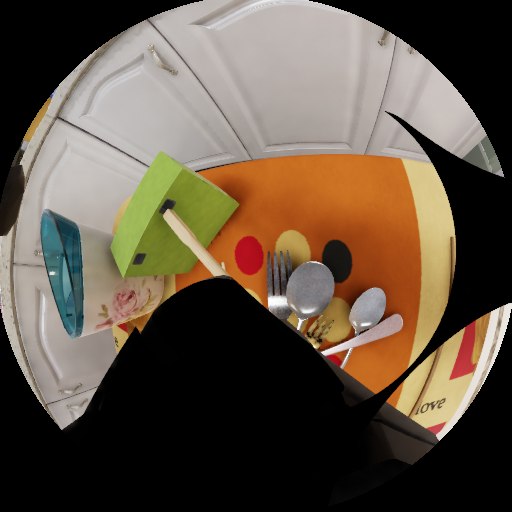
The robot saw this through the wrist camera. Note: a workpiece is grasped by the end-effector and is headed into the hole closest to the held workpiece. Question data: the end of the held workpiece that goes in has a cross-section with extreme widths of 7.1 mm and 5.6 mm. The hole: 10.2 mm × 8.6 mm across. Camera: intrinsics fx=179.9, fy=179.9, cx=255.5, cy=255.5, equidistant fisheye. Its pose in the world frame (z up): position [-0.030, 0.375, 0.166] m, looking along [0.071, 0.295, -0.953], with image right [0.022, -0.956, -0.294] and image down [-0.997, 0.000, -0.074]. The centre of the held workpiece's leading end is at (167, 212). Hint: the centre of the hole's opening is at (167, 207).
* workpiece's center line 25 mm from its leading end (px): (187, 236)
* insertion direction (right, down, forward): [-0.70, -0.66, 0.27]
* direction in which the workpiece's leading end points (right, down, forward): [-0.70, -0.66, 0.26]
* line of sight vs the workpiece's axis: 45 degrees
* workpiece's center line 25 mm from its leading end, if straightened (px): (186, 236)
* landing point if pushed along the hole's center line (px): (163, 207)
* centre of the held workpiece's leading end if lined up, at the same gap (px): (171, 212)
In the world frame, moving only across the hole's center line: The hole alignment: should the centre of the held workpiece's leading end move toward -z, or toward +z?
-z
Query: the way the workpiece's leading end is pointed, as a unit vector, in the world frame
[0.66, 0.75, 0.01]
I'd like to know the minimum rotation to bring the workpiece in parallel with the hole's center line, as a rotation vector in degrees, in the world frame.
[0, 0, 0]
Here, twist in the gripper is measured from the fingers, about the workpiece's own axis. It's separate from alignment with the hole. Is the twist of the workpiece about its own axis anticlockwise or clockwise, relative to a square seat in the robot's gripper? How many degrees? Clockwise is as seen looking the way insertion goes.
Unclear from this view: probably between 22 degrees clockwise and 11 degrees anticlockwise. A closer look or another angle would help.
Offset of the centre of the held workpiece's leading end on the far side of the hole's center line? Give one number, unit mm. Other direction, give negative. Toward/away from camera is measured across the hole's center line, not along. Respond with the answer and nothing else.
-1.9
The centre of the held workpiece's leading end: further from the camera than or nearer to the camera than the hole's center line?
nearer
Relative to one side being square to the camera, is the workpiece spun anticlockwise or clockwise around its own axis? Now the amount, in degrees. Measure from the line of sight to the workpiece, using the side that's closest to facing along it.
Unclear from this view: somewhere between 9 degrees anticlockwise and 41 degrees anticlockwise. I'd look again from closer, or from another side.
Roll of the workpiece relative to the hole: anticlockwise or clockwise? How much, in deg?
Unclear from this view: probably between 16 degrees clockwise and 17 degrees anticlockwise. A closer look or another angle would help.
